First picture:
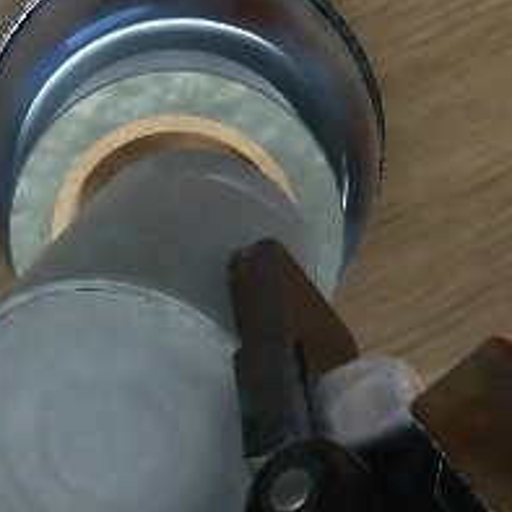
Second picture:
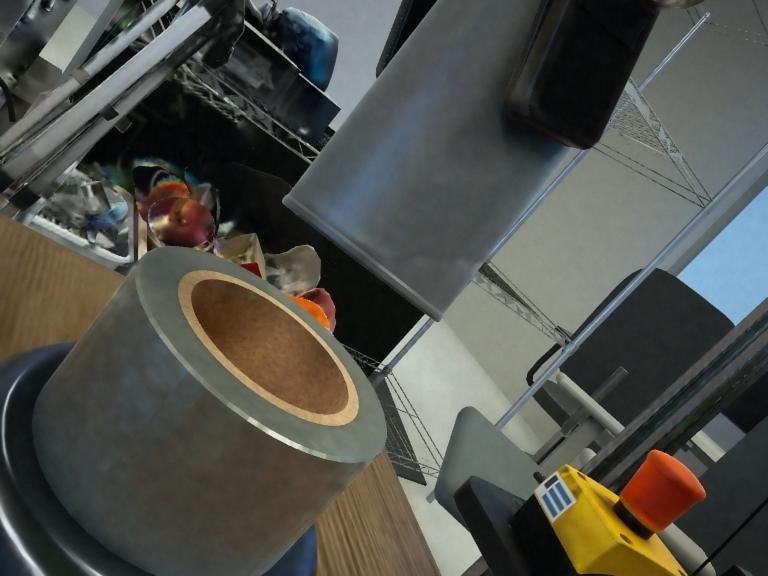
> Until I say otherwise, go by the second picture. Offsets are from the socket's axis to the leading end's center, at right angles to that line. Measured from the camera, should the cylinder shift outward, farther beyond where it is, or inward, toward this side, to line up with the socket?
Outward

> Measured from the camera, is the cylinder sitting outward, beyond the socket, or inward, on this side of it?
Inward

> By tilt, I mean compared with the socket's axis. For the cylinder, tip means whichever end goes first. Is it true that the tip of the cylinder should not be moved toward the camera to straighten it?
Yes

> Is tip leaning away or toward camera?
toward

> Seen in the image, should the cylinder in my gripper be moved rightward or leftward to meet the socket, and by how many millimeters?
Leftward, 3.0 mm

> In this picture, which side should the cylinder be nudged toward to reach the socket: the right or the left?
It should be nudged toward the left.

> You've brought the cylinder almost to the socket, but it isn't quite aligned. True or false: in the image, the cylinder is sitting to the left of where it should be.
False
